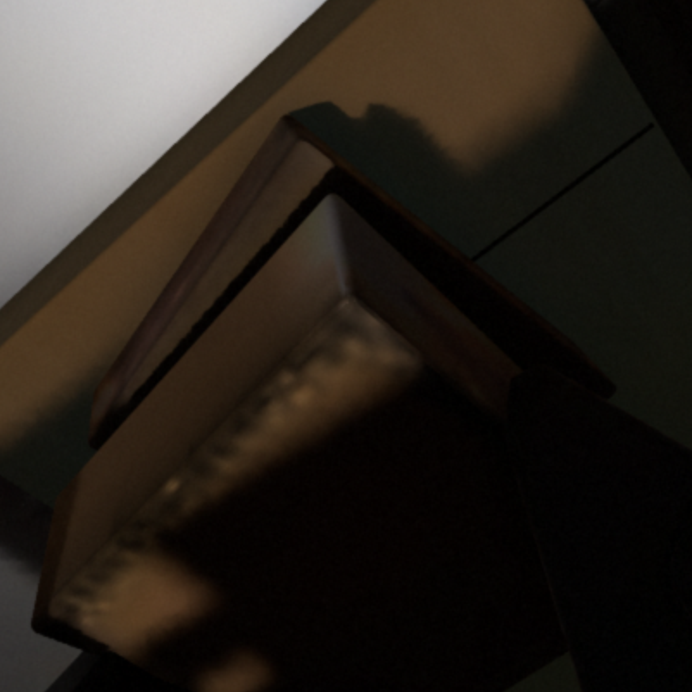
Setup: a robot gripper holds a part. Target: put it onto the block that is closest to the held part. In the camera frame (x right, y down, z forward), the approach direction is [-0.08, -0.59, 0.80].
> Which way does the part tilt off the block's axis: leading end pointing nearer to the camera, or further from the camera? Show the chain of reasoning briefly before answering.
If it were straight, the part would be seen about 38° from end-on
It's seen about 40° from end-on
Its rear end leans 40 - 38 = 2° further from the camera, so its leading end points nearer to the camera
Answer: nearer
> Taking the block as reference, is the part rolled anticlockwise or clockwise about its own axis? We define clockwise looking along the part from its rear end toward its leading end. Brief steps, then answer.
Across its leading end, its midline runs from (178, 353) to (486, 566)
Matched to the block, that would run from (164, 370) to (500, 555)
So it's rolled about 6° clockwise
Answer: clockwise
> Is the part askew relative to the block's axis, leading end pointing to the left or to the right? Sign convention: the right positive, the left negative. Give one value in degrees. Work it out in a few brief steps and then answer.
Leading end at (353, 474)
10 mm back along its center line: (355, 537)
If it were straight, that would be at (353, 535)
The difference has a component of 2.6 px to the right
At about 9.8 px/mm, that's 2.6 / 9.8 = 0.3 mm
Its rear end leans asin(0.3 / 10) = 2° that way, so its leading end points to the left
Answer: -2
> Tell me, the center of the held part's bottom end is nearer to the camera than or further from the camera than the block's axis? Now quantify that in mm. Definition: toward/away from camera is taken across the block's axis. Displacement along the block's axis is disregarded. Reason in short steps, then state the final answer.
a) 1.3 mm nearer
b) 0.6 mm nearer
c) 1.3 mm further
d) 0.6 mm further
Leading end at (353, 474), block at (353, 419)
Gap along the axis ≈ 9.2 mm
Pushed straight on, it lands at (353, 428)
Its miss has a component of 8.8 px further from the camera
Scale that way ≈ 6.77 px/mm
Offset = 8.8 / 6.77 = 1.3 mm
Answer: c
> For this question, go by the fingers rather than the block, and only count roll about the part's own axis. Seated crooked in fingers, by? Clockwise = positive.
-10°
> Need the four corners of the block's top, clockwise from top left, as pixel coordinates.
(301, 136), (621, 389), (386, 603), (79, 448)
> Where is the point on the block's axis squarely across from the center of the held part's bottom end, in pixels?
(353, 465)
